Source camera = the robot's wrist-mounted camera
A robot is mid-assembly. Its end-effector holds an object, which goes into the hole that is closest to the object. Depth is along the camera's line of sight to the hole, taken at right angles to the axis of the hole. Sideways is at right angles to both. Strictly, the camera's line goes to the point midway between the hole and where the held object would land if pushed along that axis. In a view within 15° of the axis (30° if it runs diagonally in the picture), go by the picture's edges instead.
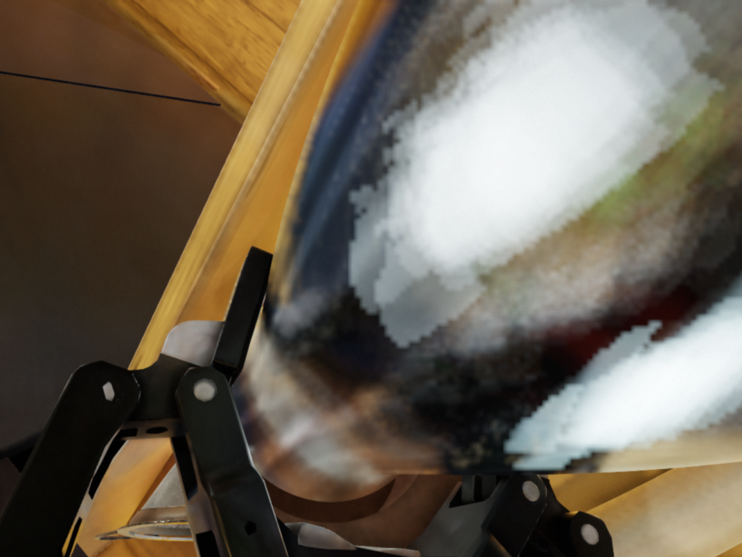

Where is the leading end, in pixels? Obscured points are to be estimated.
(330,387)
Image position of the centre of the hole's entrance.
(329,410)
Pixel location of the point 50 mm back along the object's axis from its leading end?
(394,335)
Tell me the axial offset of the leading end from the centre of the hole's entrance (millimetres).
11.8 mm
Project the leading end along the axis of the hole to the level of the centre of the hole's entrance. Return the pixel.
(324,400)
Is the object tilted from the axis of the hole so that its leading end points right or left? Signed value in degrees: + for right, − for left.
-11
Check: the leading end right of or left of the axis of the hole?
Left
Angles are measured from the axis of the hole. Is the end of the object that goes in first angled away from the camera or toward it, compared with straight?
away
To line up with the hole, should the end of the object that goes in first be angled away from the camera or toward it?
toward
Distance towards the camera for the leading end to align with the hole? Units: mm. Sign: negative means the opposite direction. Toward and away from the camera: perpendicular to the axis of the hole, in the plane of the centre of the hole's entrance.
2.7
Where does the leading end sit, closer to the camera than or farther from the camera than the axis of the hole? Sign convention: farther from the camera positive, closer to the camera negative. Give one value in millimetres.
2.7
